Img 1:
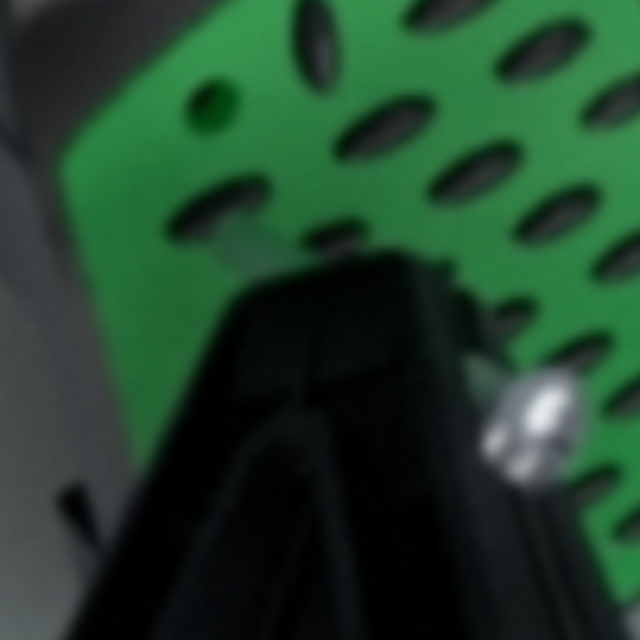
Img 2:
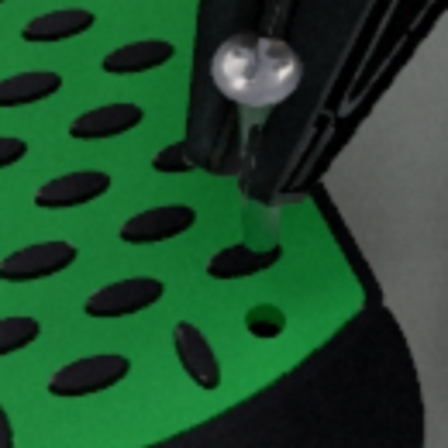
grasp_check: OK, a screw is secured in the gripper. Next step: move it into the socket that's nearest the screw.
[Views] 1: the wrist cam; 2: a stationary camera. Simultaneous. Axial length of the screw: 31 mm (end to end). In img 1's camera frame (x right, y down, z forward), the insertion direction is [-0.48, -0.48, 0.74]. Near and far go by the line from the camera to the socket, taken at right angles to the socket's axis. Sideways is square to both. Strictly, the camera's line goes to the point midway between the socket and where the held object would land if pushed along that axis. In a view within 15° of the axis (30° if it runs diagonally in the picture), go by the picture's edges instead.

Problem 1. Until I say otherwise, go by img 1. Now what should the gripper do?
Tilt the screw's back end 7° down in the image, pivoting on its leading end. Shift the screw 5.4 mm up in the image and 5.2 mm towards the camera. Then slide it straight in.
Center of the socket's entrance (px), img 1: (213, 107)
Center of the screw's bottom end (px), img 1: (234, 238)
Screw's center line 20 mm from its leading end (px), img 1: (425, 362)
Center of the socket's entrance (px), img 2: (265, 320)
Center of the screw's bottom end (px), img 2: (261, 236)
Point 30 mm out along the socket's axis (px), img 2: (285, 134)
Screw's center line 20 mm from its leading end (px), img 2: (258, 128)
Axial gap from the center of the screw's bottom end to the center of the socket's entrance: 4.5 mm
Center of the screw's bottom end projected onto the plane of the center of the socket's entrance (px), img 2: (258, 262)
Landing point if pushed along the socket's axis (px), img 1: (201, 206)

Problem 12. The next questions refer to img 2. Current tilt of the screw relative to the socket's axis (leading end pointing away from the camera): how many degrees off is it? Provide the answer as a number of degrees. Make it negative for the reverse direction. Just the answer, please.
+7
